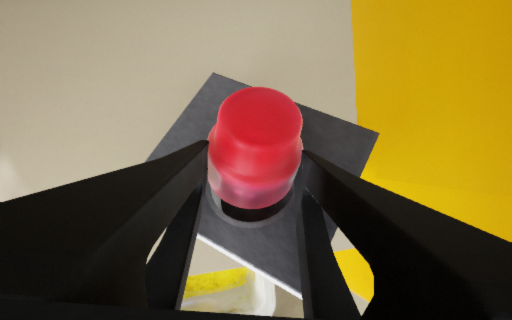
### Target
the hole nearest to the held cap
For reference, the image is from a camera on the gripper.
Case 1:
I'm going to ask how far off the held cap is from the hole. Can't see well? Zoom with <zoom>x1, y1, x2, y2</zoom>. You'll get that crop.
<zoom>170, 80, 360, 270</zoom>
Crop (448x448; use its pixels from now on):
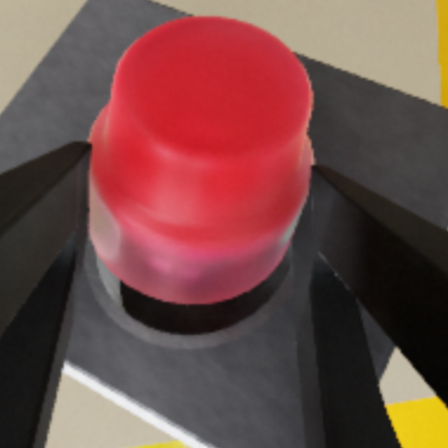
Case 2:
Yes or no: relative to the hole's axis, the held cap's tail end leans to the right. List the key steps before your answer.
Leading end at (190, 211)
30 mm back along its center line: (214, 75)
If it were straight, that would be at (158, 113)
The difference has a component of 65.2 px to the right
At about 7.72 px/mm, that's 65.2 / 7.72 = 8.4 mm
Its tail end leans asin(8.4 / 30) = 16° that way, so its leading end points to the left
=> yes
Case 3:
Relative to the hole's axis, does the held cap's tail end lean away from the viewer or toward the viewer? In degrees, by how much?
away, 8°
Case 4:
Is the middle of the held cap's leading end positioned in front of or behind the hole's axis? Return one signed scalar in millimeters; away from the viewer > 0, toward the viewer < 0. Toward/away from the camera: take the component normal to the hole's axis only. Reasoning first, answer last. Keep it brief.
Leading end at (190, 211), hole at (195, 233)
Gap along the axis ≈ 7.4 mm
Pushed straight in, it lands at (196, 229)
Its miss has a component of 2.8 px away from the viewer
Scale that way ≈ 5.25 px/mm
Offset = 2.8 / 5.25 = 0.5 mm
=> 0.5
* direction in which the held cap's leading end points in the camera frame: [-0.11, 0.62, 0.77]
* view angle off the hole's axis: 24°
